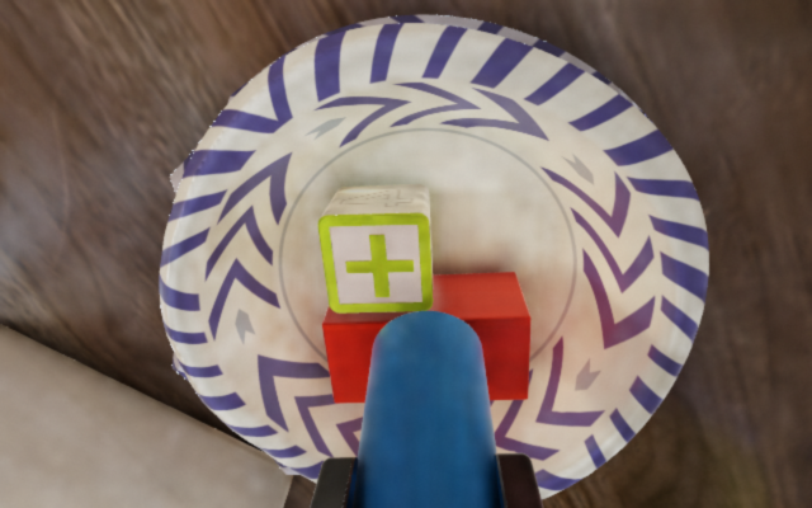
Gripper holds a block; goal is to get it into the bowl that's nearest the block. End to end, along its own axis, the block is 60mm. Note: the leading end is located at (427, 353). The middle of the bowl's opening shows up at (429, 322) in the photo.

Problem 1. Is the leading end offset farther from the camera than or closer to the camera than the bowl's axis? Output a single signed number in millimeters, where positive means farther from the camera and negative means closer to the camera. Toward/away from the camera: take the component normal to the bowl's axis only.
6
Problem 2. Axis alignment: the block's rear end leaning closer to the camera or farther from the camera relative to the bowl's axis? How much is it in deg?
Farther, 8°
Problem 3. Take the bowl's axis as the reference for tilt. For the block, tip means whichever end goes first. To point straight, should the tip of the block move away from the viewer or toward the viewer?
away
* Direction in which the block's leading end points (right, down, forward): [0.03, -0.52, 0.86]
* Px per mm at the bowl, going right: 3.6
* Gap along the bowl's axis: 7 mm
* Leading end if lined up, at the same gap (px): (429, 335)
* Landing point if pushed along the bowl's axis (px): (427, 339)
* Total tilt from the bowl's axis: 8°
